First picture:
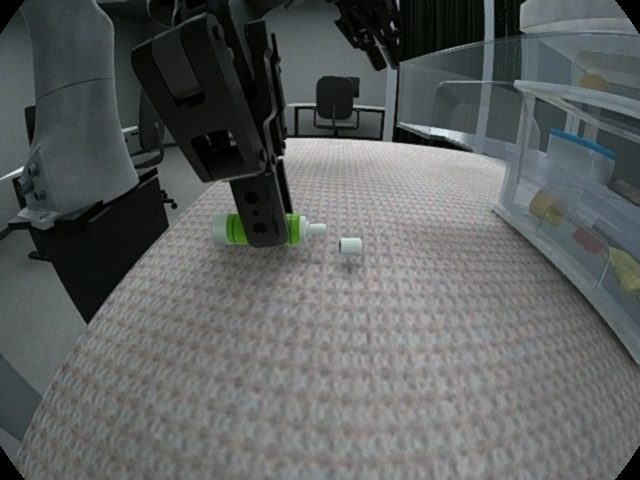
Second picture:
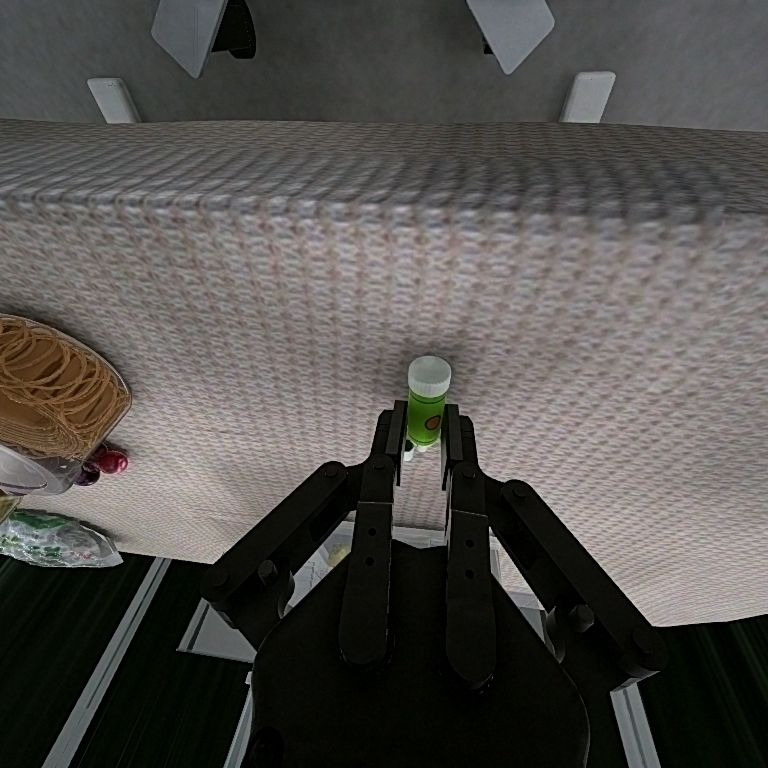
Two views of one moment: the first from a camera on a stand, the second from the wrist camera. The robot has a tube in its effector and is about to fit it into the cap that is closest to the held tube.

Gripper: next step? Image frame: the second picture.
Shift the tube 9.2 mm left and 5.4 mm away from the camera. Then guide it straight in.
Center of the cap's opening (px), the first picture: (340, 246)
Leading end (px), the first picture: (325, 229)
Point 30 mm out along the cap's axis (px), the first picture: (284, 245)
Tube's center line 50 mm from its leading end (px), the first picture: (238, 228)
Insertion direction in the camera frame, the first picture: [1.00, 0.01, 0.02]
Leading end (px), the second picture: (421, 447)
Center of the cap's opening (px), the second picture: (406, 445)
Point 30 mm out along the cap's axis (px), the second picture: (406, 416)
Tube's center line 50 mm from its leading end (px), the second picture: (427, 390)
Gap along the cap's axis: 7.8 mm
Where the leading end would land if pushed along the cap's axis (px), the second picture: (421, 454)
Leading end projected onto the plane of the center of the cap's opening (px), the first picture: (339, 229)
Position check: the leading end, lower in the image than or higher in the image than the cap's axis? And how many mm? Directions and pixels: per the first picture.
Higher, 9.3 mm
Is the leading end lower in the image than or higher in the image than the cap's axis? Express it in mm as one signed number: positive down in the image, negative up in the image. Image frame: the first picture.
-9.3
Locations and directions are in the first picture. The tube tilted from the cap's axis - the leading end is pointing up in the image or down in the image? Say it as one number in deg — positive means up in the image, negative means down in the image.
0
